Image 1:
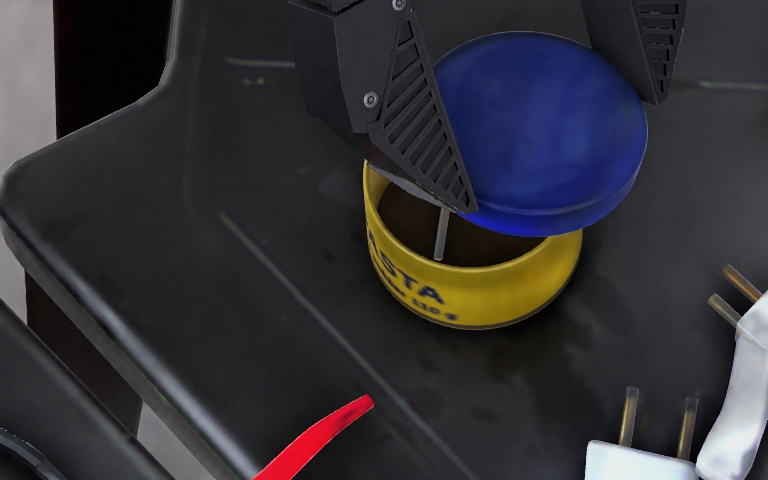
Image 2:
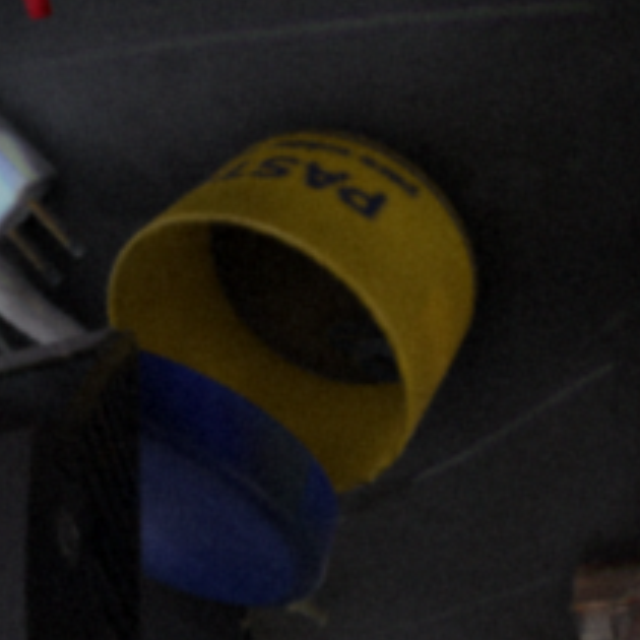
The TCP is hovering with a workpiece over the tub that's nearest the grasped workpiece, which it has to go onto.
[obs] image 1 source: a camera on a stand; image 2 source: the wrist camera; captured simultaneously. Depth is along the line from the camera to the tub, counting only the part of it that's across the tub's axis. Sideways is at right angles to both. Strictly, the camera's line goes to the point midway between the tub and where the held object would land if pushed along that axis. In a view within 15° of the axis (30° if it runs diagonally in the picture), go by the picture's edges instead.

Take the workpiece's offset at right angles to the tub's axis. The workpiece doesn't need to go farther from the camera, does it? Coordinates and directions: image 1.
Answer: No, it doesn't.
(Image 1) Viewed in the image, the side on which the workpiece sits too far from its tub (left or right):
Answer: Right
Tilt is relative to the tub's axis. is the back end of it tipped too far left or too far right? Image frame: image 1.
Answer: right
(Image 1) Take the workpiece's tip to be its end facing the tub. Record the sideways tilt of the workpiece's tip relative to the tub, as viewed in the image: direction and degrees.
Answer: Left, 4°
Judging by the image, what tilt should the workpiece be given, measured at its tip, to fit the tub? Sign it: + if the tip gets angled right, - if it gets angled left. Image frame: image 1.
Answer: 4°
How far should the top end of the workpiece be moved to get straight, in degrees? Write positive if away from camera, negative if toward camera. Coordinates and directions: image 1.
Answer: -10°
